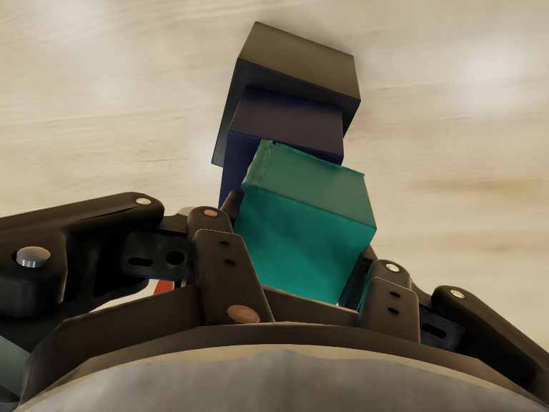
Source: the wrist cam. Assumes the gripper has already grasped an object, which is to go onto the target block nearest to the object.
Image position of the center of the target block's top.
[275, 190]

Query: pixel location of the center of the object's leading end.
[295, 200]

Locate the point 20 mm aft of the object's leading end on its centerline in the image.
[293, 222]

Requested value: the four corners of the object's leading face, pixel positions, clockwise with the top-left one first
[262, 136], [365, 172], [324, 257], [232, 226]

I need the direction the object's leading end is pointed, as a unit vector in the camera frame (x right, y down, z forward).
[0.09, -0.45, 0.89]

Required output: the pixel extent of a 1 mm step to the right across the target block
2.2

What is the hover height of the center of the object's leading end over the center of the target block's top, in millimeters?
5

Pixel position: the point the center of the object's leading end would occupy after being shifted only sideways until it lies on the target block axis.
[274, 197]

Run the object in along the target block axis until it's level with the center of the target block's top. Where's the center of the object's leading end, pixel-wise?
[296, 193]

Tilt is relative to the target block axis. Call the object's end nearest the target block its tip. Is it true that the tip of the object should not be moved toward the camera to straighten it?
No

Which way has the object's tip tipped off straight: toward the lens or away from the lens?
Away from the lens, by 11.7°.

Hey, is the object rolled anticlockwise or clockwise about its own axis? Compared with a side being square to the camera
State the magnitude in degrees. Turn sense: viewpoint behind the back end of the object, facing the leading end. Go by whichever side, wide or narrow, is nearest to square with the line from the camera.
14.4° clockwise

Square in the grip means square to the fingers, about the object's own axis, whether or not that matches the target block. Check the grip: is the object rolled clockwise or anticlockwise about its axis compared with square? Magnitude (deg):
2.8° clockwise

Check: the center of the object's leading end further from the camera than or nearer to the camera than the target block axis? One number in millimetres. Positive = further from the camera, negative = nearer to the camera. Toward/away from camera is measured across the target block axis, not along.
0

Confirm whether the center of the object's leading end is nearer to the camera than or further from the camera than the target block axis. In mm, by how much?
0 mm

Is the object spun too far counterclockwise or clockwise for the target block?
Clockwise

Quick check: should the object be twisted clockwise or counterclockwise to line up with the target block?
counterclockwise
